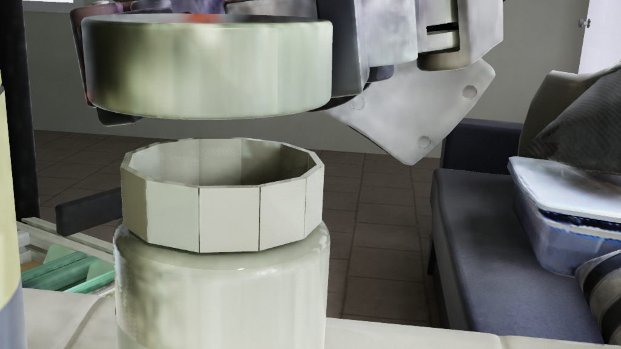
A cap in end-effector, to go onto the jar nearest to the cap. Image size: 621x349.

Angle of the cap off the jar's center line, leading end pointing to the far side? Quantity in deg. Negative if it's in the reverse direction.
0
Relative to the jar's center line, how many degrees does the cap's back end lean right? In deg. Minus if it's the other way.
-1
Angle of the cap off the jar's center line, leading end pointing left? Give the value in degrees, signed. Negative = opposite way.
-1
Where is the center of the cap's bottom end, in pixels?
(212, 97)
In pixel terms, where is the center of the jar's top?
(223, 158)
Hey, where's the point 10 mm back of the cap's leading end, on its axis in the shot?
(210, 42)
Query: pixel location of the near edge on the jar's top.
(224, 189)
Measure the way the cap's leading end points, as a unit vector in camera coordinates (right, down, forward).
[-0.02, 0.96, 0.28]
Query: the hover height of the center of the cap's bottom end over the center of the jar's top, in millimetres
12.0
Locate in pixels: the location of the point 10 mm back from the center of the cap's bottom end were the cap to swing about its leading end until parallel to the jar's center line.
(212, 42)
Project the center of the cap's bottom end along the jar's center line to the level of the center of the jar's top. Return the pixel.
(212, 160)
